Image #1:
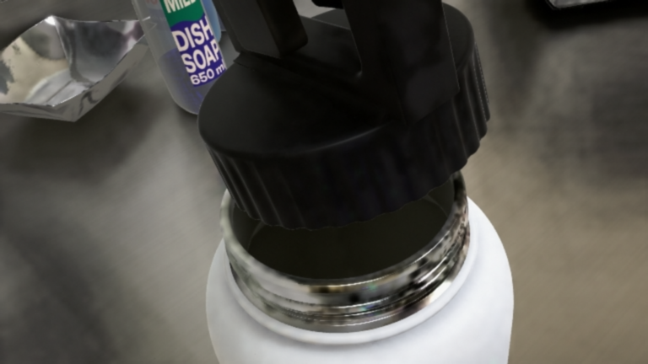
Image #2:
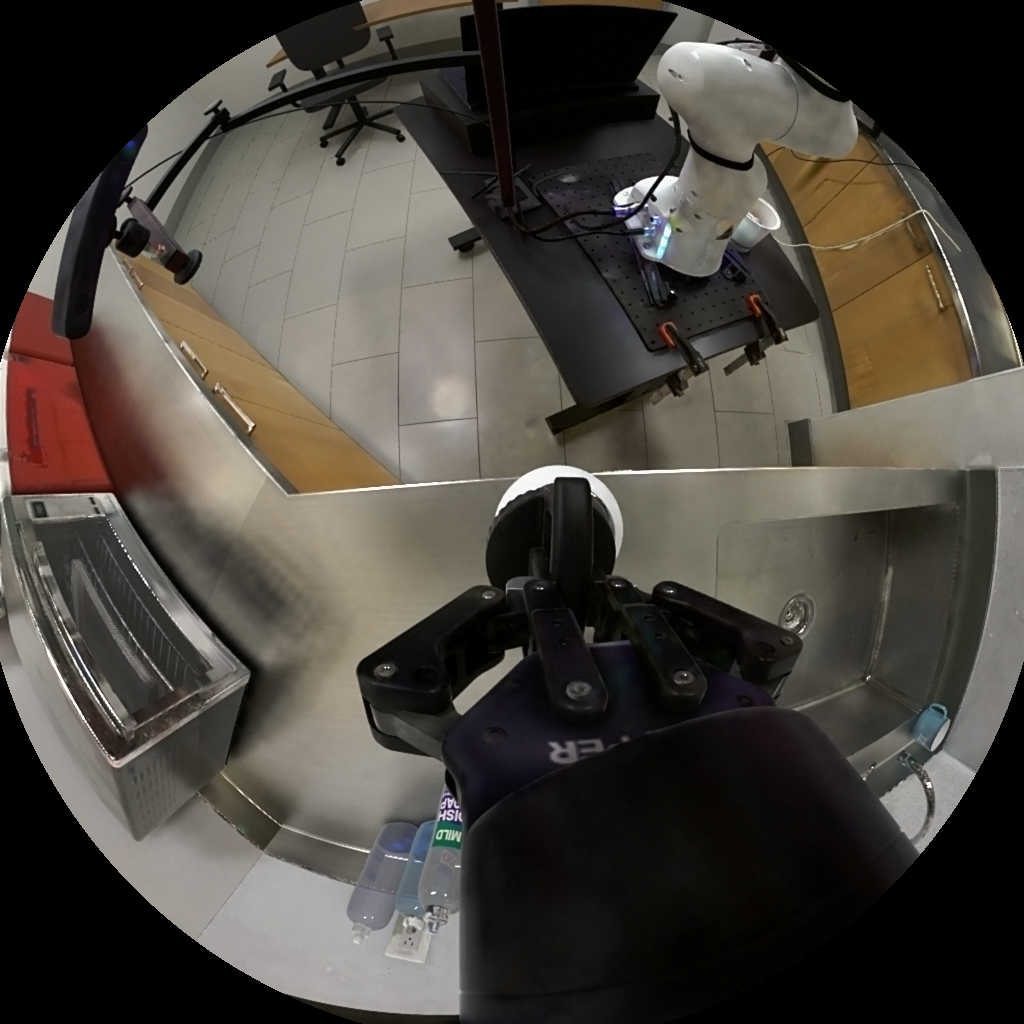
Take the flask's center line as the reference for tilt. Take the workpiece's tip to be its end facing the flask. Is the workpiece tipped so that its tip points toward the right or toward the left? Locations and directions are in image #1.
Its tip points toward the right.
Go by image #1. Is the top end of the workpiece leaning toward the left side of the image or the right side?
Left side
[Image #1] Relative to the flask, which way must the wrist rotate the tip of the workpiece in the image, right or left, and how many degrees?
Left, 11 degrees
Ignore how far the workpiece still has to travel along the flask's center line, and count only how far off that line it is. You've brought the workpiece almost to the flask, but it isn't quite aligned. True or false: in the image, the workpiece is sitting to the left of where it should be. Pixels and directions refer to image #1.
False
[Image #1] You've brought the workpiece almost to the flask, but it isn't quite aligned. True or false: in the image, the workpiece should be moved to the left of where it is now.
True
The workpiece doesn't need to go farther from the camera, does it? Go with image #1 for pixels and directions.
No, it doesn't.
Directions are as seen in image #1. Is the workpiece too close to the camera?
No.
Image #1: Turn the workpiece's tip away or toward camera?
away
